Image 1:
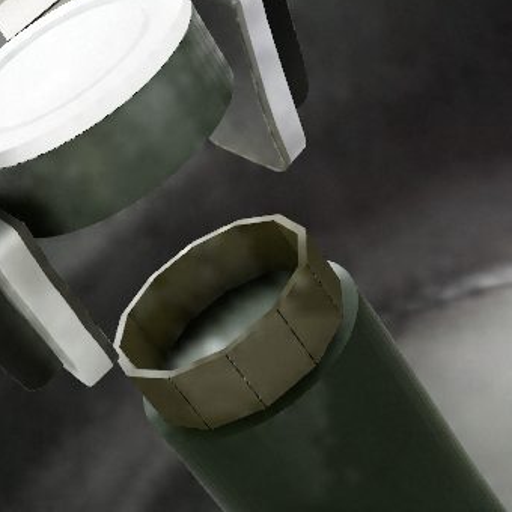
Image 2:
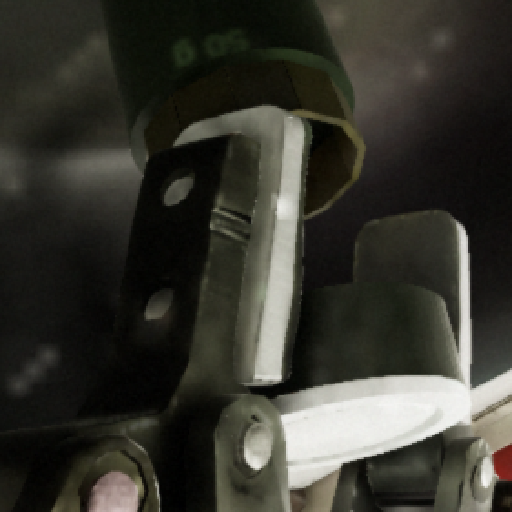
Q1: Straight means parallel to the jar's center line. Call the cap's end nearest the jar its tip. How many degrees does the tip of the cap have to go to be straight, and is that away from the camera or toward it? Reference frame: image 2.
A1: 3°, away from the camera

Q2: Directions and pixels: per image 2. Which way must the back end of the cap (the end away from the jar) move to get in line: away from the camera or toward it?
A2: Toward it

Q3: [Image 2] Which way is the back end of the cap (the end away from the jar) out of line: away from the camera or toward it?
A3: Away from the camera

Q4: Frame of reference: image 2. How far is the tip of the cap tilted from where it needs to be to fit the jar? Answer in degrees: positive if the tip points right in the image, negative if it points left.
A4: +7°

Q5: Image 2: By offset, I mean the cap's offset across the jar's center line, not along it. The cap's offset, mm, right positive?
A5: 0.6 mm

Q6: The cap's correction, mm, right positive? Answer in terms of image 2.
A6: -0.6 mm

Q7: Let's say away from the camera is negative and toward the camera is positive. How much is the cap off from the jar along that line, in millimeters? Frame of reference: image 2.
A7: -2.4 mm

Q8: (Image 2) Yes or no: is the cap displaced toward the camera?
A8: No
